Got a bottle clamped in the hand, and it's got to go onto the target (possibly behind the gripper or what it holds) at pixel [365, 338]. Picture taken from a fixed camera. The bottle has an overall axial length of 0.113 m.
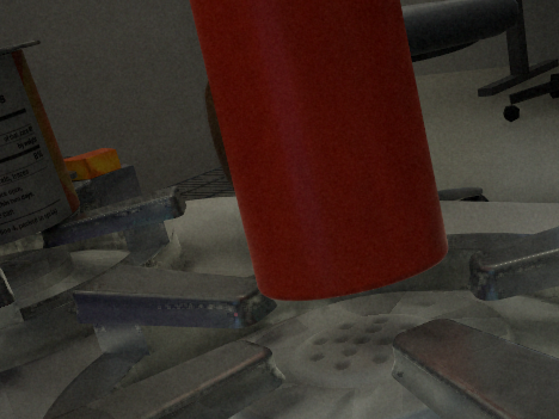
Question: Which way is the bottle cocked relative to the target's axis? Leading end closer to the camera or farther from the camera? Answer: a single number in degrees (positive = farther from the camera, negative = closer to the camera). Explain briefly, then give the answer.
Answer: If it were straight, the bottle would be seen about 70° from end-on
It's seen about 77° from end-on
Its rear end leans 77 - 70 = 7° farther from the camera, so its leading end points closer to the camera
=> -7
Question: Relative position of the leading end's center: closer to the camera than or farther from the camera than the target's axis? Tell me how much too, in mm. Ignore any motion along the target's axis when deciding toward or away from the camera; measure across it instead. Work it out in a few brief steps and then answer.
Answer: Leading end at (353,272), target at (365,338)
Gap along the axis ≈ 15.1 mm
Pushed straight on, it lands at (368,344)
Its miss has a component of 6.6 px closer to the camera
Scale that way ≈ 2.18 px/mm
Offset = 6.6 / 2.18 = 3.0 mm
=> 3.0 mm closer
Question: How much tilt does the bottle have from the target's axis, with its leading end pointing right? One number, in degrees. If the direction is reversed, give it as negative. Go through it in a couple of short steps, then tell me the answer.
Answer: Leading end at (353,272)
30 mm back along its center line: (317,109)
If it were straight, that would be at (320,110)
The difference has a component of 2.7 px left
At about 5.77 px/mm, that's 2.7 / 5.77 = 0.5 mm
Its rear end leans asin(0.5 / 30) = 1° that way, so its leading end points right
=> 1
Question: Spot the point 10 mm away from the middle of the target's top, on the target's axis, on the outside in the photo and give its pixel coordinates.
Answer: (355,292)
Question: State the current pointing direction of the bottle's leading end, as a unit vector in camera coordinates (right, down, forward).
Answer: [0.21, 0.95, 0.23]
